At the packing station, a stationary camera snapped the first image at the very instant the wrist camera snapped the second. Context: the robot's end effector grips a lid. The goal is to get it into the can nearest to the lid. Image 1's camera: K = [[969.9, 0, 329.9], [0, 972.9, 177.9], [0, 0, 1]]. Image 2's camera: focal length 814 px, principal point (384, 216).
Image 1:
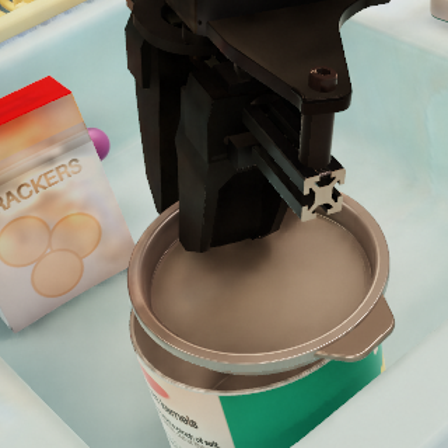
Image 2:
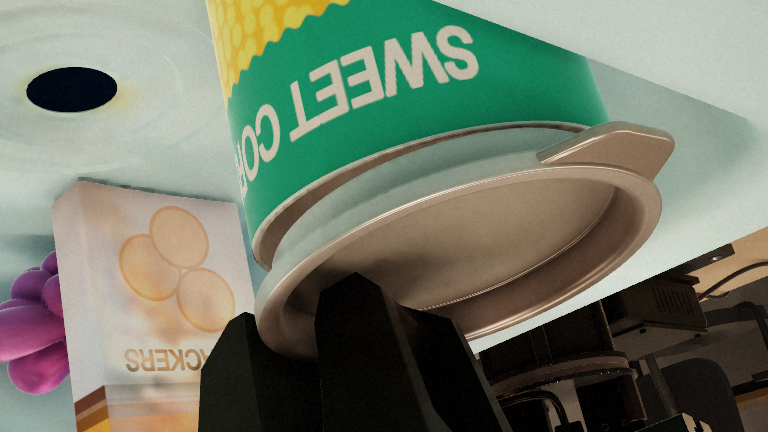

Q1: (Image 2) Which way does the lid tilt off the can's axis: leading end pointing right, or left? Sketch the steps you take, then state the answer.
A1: Leading end at (444, 232)
10 mm back along its center line: (464, 290)
If it were straight, that would be at (461, 293)
The difference has a component of 3.8 px right
At about 6.69 px/mm, that's 3.8 / 6.69 = 0.6 mm
Its rear end leans asin(0.6 / 10) = 3° that way, so its leading end points left
Answer: Left
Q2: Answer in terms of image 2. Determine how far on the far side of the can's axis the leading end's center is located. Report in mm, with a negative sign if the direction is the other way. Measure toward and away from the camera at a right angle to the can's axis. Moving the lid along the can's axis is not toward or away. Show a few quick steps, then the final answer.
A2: Image 2: leading end at (444, 232), can at (438, 219)
Image 1: leading end at (261, 285), can at (249, 297)
Let g be the gap along the axis, d the offset away from image 2's camera, and s the offset to the right in image 2
s ≈ 0.3 mm
In image 2 it looks 2.3 mm out along the axis: 0.94 g + 0.34 d = 2.3
In image 1 it looks 3.4 mm across the axis (right is positive): -0.98 d - 0.19 s = 3.4
Solving: g = 3.7 mm, d = -3.5 mm
Answer: -3.5
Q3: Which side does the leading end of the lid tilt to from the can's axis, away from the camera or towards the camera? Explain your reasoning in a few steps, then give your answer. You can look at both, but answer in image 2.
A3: Leading end at (444, 232)
10 mm back along its center line: (464, 290)
If it were straight, that would be at (461, 293)
The difference has a component of 1.5 px towards the camera
At about 1.65 px/mm, that's 1.5 / 1.65 = 0.9 mm
Its rear end leans asin(0.9 / 10) = 5° that way, so its leading end points away from the camera
Answer: Away
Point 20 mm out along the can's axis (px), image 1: (233, 235)
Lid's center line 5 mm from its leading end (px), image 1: (259, 271)
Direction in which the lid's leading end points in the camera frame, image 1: [0.05, 0.76, 0.64]
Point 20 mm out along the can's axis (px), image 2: (471, 338)
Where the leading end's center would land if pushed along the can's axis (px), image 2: (438, 211)
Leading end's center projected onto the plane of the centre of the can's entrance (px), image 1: (264, 296)
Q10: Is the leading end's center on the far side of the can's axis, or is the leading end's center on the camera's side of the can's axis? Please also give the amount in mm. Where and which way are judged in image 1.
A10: 1.0 mm to the camera's side
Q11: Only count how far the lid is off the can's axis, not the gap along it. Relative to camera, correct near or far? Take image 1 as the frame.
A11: Far
